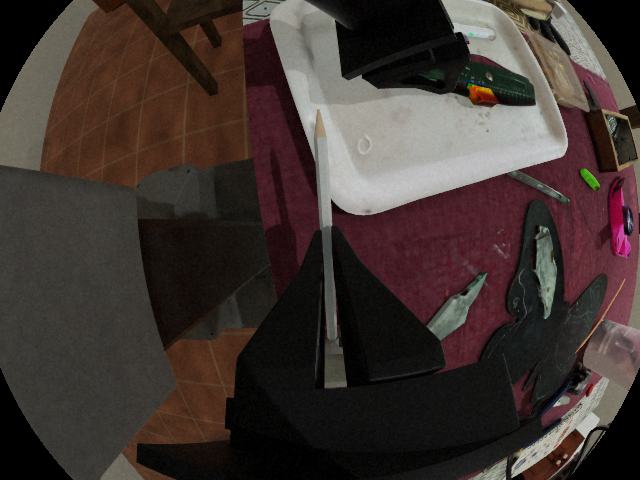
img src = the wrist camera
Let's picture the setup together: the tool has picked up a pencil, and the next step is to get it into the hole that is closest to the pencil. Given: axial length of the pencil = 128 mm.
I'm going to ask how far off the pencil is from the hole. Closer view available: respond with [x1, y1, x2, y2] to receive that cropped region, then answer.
[270, 280, 370, 380]
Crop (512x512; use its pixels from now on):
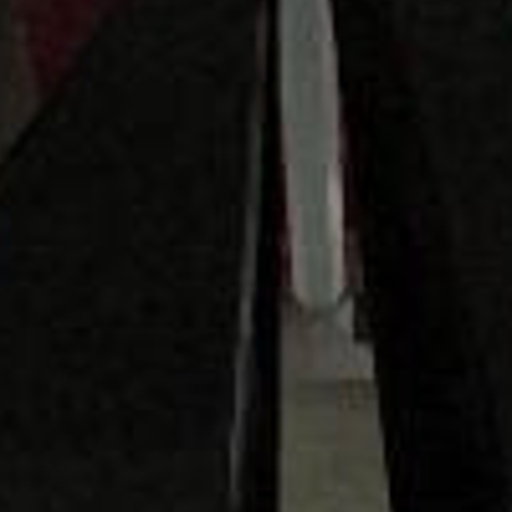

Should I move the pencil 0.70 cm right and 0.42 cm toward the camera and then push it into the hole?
Yes. It's already straight, so go ahead.
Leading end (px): (319, 291)
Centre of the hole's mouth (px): (376, 317)
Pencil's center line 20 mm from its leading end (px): (312, 161)
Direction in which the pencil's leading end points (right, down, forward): [0.07, 0.95, 0.31]
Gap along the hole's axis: 0.06 cm
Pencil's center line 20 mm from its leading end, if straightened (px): (316, 159)
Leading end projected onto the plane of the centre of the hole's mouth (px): (319, 295)
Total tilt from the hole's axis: 2°
